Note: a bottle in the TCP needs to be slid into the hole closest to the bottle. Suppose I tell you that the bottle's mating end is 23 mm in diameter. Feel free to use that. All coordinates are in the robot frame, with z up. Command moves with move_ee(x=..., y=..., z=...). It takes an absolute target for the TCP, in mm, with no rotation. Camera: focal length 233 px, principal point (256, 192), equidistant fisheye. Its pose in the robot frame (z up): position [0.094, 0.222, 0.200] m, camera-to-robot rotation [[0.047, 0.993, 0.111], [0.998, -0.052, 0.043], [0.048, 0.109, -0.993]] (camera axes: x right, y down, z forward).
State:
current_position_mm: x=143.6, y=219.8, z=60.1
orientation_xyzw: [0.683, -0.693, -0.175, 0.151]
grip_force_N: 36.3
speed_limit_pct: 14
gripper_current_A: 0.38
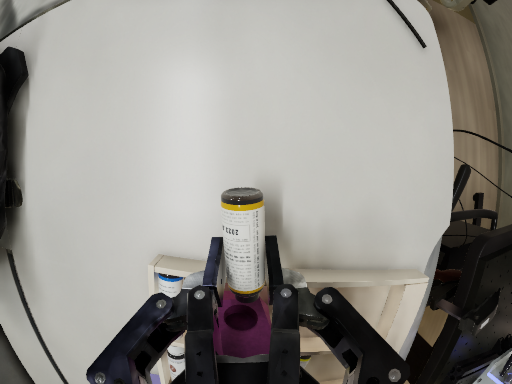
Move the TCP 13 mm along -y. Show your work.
Now at x=143.6, y=219.8, z=60.1
Move by x=0.0, y=-13.0, z=0.0
x: 143.6 + 0.0 = 143.6
y: 219.8 - 13.0 = 206.8
z: 60.1 + 0.0 = 60.1
Final answer: move_ee(x=143.6, y=206.8, z=60.1)
